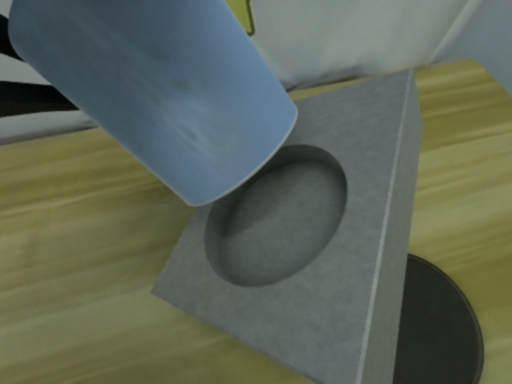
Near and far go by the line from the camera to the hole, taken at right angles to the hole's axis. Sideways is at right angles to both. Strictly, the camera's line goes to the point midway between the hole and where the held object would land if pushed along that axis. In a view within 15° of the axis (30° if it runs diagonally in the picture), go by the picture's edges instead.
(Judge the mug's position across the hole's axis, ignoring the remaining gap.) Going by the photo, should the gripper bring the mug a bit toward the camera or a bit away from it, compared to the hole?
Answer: A bit toward the camera, 32.3 mm.

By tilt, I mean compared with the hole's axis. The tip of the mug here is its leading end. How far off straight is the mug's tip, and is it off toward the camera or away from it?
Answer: 11.9°, toward the camera

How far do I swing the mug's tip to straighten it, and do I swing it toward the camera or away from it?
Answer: 11.9°, away from the camera
